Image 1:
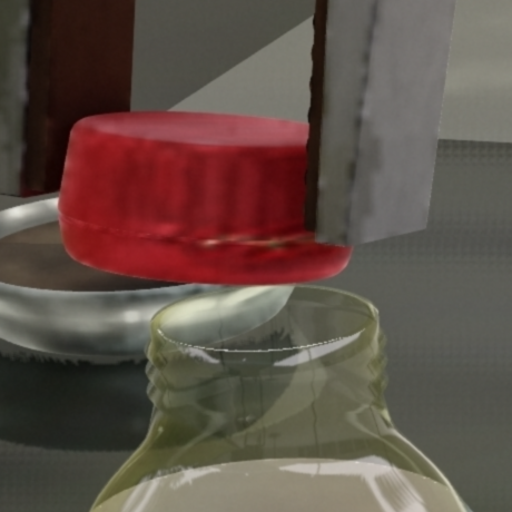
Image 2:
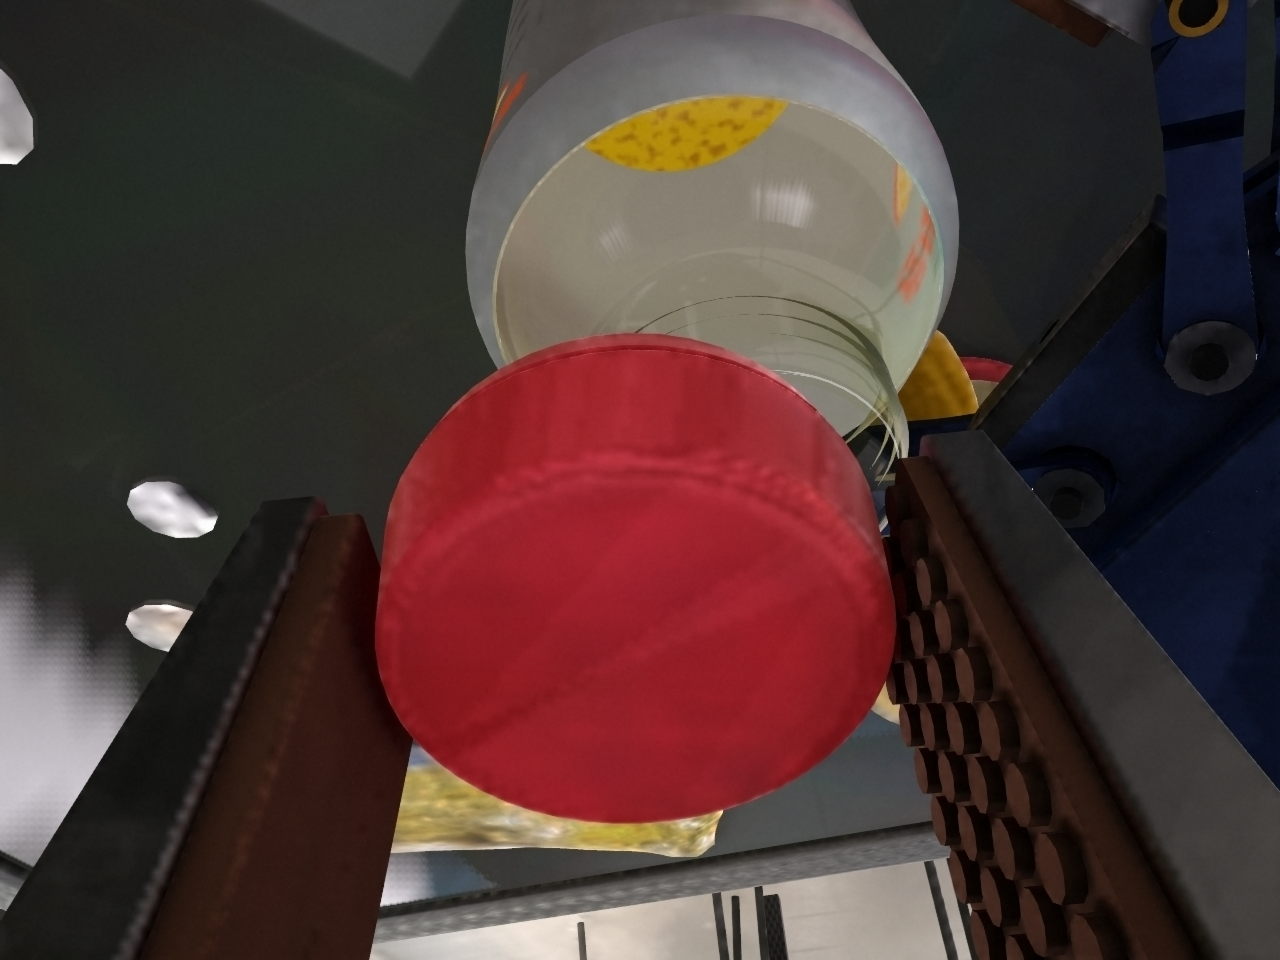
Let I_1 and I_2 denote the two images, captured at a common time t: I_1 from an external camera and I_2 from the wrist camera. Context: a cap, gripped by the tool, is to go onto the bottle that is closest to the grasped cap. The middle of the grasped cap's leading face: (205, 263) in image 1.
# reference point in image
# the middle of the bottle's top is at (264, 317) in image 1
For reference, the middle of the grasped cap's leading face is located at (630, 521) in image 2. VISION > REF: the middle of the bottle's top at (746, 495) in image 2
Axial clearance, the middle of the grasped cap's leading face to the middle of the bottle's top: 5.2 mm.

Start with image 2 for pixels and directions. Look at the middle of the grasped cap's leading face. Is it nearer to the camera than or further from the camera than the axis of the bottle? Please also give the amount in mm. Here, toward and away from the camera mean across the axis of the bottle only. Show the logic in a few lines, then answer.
Image 2: leading end at (630, 521), bottle at (746, 495)
Image 1: leading end at (205, 263), bottle at (264, 317)
Let g be the gap along the axis, d the offset away from image 2's camera, and s the offset to the right in image 2
s ≈ -10.6 mm
In image 2 it looks 0.7 mm out along the axis: 0.72 g + 0.69 d + 0.06 s = 0.7
In image 1 it looks 7.5 mm out along the axis: 0.95 g - 0.26 d - 0.15 s = 7.5
Solving: g = 5.3 mm, d = -3.5 mm
=> 3.5 mm nearer
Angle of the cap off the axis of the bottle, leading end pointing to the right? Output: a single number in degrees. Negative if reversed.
-2
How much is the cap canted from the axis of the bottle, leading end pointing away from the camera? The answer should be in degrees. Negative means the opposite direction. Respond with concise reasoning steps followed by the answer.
Leading end at (630, 521)
10 mm back along its center line: (634, 600)
If it were straight, that would be at (633, 615)
The difference has a component of 13.2 px nearer to the camera
At about 7.85 px/mm, that's 13.2 / 7.85 = 1.7 mm
Its tail end leans asin(1.7 / 10) = 10° that way, so its leading end points further from the camera
=> 10
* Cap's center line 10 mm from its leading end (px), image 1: (210, 187)
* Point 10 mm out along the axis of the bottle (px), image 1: (260, 243)
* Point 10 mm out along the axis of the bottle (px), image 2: (759, 579)
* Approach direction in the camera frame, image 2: [-0.03, -0.70, 0.71]
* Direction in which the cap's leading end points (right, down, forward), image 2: [-0.04, -0.57, 0.82]
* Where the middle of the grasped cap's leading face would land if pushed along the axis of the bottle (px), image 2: (629, 479)
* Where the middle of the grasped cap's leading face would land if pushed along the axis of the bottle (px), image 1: (208, 301)
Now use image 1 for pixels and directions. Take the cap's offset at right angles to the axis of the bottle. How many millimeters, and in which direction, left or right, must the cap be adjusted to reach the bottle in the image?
7.2 mm, right
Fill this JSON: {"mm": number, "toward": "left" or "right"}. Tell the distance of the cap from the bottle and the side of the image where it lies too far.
{"mm": 7.2, "toward": "left"}
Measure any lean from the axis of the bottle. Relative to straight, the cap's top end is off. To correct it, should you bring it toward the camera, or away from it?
toward
